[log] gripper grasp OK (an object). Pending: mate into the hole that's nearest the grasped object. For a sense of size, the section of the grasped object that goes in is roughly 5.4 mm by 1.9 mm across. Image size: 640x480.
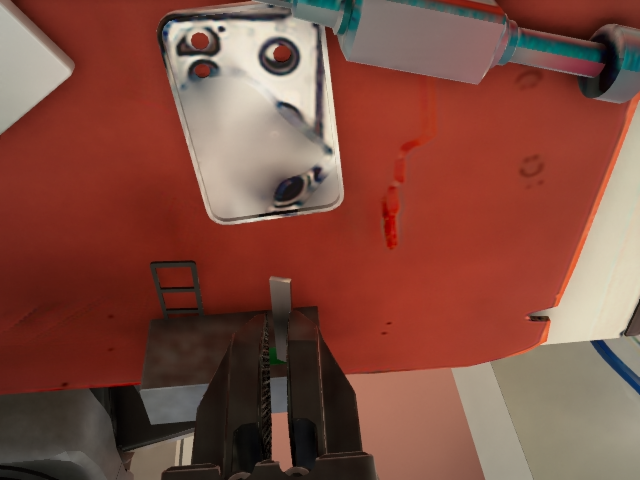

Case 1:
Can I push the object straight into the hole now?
Not yet. Swing the object's rear end 9° toward the viewer, pivoting on its leading end. Twist it 16° anticlockwise, as seen from its rear end. Shift the object 4 mm to the left and 5 mm away from the viewer. Then guide it straight in.
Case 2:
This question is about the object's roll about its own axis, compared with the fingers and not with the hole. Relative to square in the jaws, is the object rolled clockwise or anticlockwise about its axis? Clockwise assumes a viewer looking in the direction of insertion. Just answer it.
Clockwise
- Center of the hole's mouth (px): [273, 356]
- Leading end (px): [287, 362]
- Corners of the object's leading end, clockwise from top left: [280, 359], [295, 360], [293, 365], [279, 363]
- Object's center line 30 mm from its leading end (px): [282, 282]
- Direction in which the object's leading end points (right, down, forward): [0.02, 0.85, 0.52]
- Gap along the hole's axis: 2 mm
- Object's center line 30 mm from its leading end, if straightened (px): [281, 293]
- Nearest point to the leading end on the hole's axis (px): [273, 351]
